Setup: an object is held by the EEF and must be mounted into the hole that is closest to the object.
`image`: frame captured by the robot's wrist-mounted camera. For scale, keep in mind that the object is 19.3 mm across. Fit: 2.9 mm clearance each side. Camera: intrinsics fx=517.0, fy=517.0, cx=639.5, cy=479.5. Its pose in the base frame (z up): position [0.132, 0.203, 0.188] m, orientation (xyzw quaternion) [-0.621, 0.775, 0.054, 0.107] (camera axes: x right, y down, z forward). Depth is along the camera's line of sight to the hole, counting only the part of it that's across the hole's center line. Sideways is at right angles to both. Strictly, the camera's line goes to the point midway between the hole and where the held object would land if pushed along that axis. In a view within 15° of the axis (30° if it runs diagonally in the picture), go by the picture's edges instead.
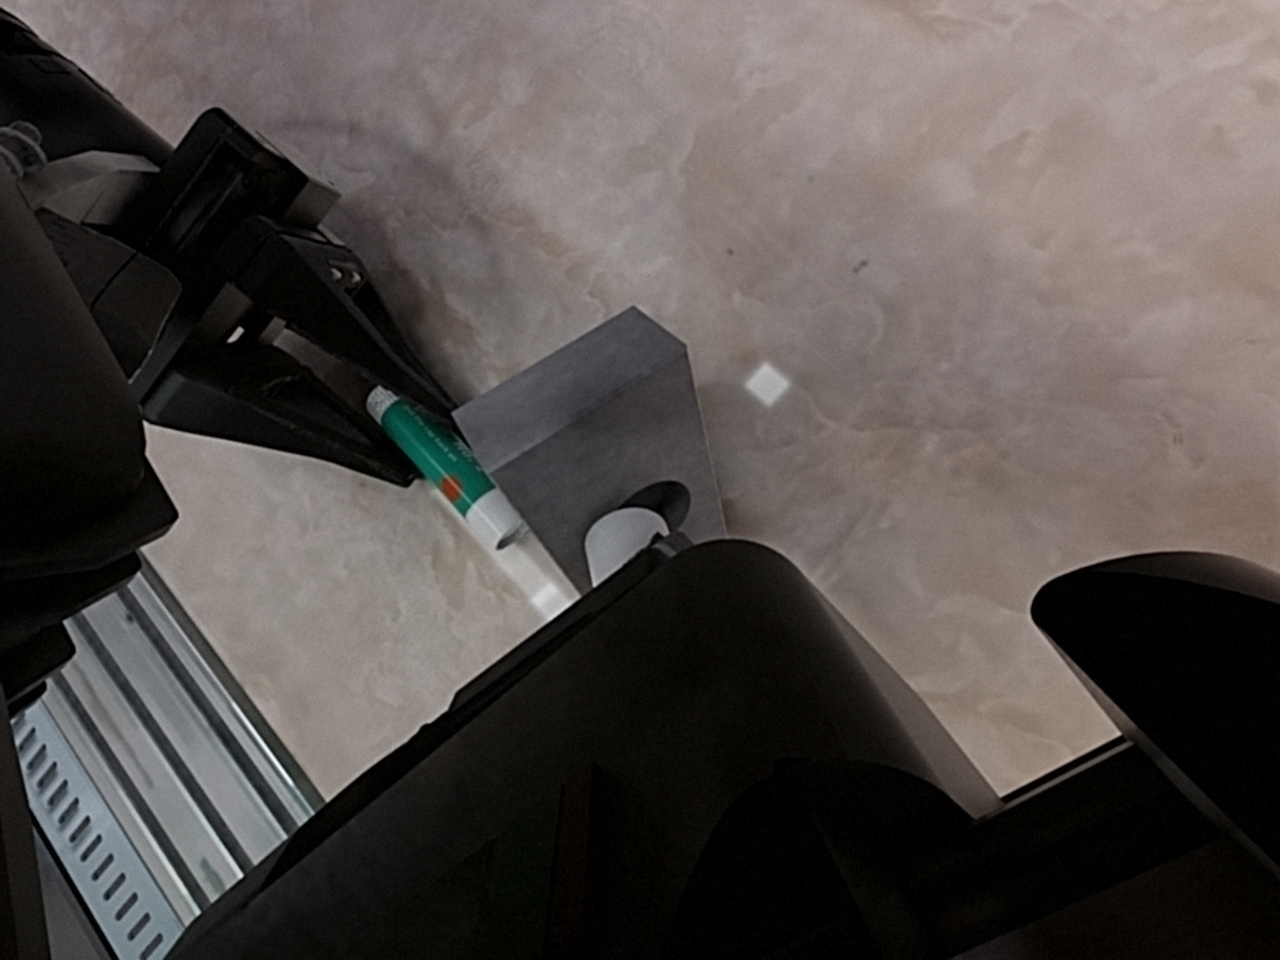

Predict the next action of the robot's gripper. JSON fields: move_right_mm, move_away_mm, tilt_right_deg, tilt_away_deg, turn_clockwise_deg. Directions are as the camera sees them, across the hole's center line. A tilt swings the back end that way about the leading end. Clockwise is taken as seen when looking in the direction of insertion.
{"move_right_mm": 6.9, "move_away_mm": 6.6, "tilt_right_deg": 15, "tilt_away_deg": 11, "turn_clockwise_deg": 0}
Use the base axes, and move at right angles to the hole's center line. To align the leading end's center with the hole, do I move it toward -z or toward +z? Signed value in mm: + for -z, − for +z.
7.2
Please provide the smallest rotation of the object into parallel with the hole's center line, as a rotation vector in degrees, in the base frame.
[12, -9, 10]
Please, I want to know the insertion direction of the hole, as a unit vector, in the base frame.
[0.74, 0.49, -0.45]
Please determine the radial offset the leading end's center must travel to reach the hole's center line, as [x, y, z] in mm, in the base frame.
[-0.2, -6.3, -7.2]
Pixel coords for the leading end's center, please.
(626, 539)
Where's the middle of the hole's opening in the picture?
(649, 521)
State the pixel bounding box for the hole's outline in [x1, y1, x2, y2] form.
[604, 480, 690, 558]
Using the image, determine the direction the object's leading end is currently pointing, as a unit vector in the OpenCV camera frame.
[-0.22, -0.62, 0.75]
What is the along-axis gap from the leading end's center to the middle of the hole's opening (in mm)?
4.6 mm
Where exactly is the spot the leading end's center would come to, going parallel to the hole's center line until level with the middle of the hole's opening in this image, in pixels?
(617, 526)
